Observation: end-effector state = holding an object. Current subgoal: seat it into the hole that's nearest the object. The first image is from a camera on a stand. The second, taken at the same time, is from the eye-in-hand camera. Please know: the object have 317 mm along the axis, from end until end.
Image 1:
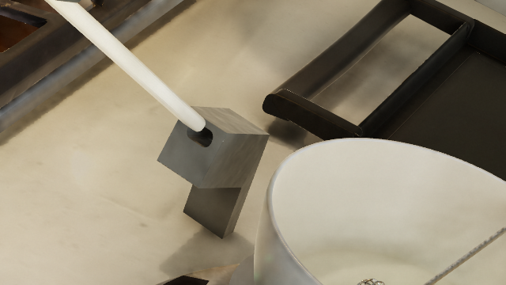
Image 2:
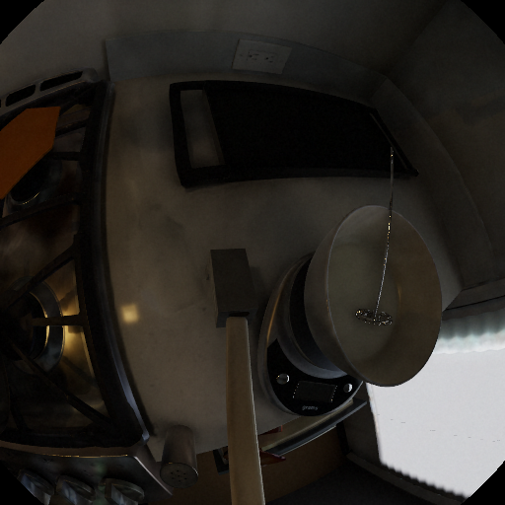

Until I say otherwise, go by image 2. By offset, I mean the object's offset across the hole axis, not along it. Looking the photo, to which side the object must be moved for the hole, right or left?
Right
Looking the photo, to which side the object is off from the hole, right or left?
Left
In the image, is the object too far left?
Yes
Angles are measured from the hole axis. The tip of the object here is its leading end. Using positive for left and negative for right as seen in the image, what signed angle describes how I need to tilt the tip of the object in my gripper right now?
7°
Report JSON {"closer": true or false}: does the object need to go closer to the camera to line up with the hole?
{"closer": false}
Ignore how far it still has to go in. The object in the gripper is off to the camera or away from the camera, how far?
To the camera, 5.8 mm.
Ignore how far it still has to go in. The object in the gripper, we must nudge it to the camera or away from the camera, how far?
Away from the camera, 5.8 mm.
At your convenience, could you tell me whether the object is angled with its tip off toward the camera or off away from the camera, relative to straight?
Away
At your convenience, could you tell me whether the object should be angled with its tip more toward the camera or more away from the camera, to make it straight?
Toward
